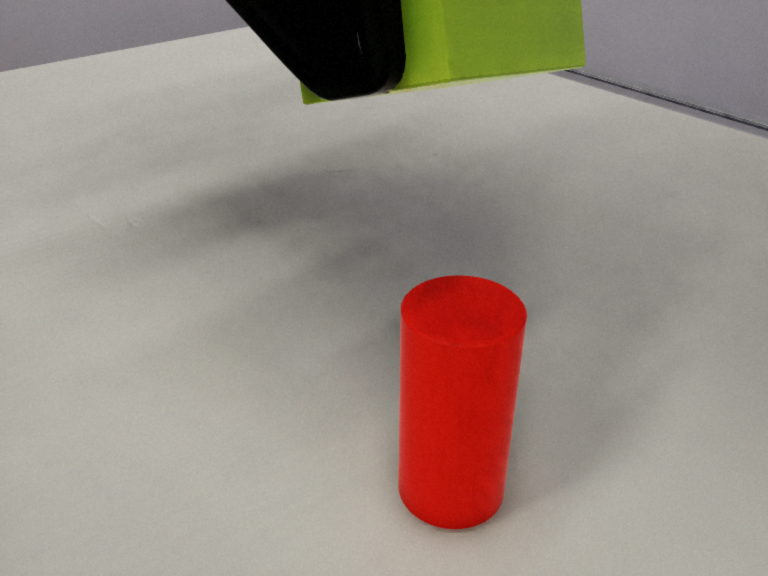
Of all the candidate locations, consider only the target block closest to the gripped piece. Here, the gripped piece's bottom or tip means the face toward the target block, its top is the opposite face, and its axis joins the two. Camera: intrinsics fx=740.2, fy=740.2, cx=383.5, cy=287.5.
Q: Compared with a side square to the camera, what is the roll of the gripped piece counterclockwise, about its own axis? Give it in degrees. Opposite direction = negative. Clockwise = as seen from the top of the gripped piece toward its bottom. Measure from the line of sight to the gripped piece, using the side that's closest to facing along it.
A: -29
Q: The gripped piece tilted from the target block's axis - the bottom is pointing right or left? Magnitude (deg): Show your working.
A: Bottom at (458, 84)
10 mm back along its center line: (451, 20)
If it were straight, that would be at (462, 21)
The difference has a component of 10.9 px left
At about 6.26 px/mm, that's 10.9 / 6.26 = 1.7 mm
Its top leans asin(1.7 / 10) = 10° that way, so its bottom points right
Final answer: 10° right
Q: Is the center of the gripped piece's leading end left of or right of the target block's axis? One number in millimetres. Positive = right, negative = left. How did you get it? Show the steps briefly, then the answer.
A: Bottom at (458, 84), target block at (463, 307)
Gap along the axis ≈ 43.3 mm
Pushed straight on, it lands at (446, 301)
Its miss has a component of 17.0 px left
Scale that way ≈ 5.12 px/mm
Offset = 17.0 / 5.12 = 3.3 mm
Final answer: -3.3
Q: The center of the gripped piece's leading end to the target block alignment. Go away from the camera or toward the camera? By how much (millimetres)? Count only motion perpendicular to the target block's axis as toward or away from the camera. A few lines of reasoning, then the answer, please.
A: Bottom at (458, 84), target block at (463, 307)
Gap along the axis ≈ 43.3 mm
Pushed straight on, it lands at (446, 301)
Its miss has a component of 5.4 px away from the camera
Scale that way ≈ 2.87 px/mm
Offset = 5.4 / 2.87 = 1.9 mm
Final answer: 1.9 mm toward
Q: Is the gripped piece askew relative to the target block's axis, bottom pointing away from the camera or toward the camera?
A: Toward
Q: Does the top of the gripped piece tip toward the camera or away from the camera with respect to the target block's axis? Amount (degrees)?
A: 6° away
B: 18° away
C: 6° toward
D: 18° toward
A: B
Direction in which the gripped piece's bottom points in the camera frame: [0.14, 0.96, 0.24]
